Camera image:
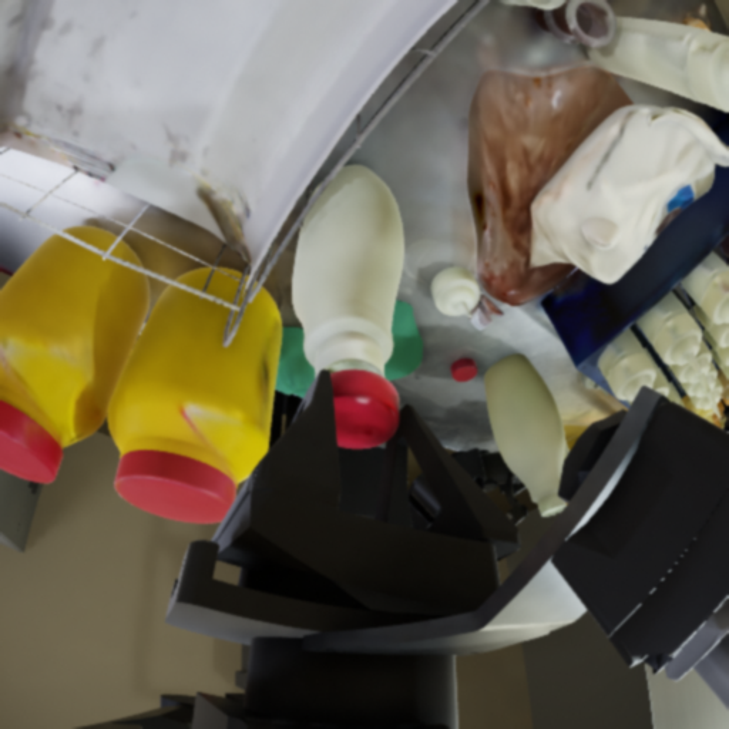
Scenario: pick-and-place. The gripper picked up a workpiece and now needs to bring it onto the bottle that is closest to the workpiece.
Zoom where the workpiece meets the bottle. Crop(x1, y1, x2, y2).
crop(290, 310, 440, 460)
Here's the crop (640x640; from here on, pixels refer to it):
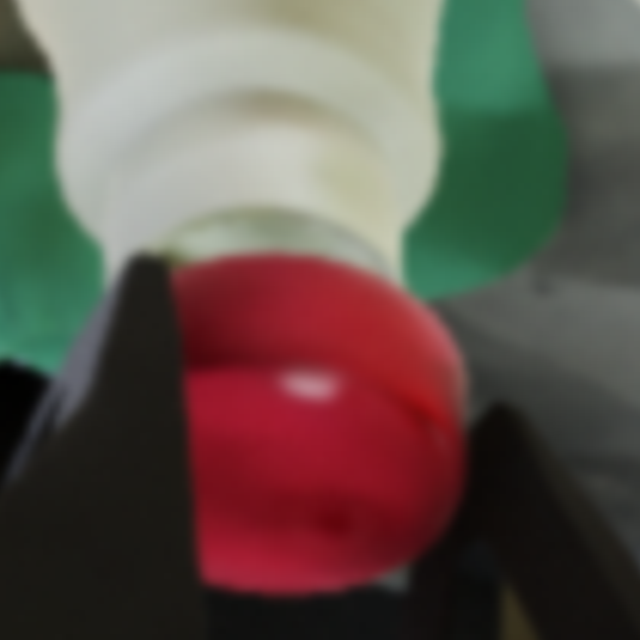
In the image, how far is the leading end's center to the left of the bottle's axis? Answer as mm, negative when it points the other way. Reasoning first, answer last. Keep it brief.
Leading end at [279, 386], bottle at [255, 310]
Gap along the axis ≈ 13.7 mm
Pushed straight on, it lands at [274, 285]
Its miss has a component of 19.8 px right
Scale that way ≈ 9.09 px/mm
Offset = 19.8 / 9.09 = 2.2 mm
Answer: -2.2
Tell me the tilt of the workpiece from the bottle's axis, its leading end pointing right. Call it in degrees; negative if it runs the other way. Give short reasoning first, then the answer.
Leading end at [279, 386]
10 mm back along its center line: [274, 460]
If it were straight, that would be at [284, 466]
The difference has a component of 9.7 px left
At about 10.04 px/mm, that's 9.7 / 10.04 = 1.0 mm
Its back end leans asin(1.0 / 10) = 6° that way, so its leading end points right
Answer: 6
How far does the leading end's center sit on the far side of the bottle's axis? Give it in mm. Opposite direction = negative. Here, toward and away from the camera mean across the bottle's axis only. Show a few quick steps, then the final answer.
Leading end at [279, 386], bottle at [255, 310]
Gap along the axis ≈ 13.7 mm
Pushed straight on, it lands at [274, 285]
Its miss has a component of 24.5 px to the near side
Scale that way ≈ 5.82 px/mm
Offset = 24.5 / 5.82 = 4.2 mm
Answer: -4.2
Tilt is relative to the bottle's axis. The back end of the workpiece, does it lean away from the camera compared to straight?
No
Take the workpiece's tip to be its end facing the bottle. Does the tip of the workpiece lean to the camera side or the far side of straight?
It leans to the far side, by 6°.
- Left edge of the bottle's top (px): [106, 318]
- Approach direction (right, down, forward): [-0.06, -0.74, 0.67]
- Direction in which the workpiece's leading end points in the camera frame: [0.04, -0.67, 0.74]
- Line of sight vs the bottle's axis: 51°
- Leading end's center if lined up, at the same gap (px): [260, 410]
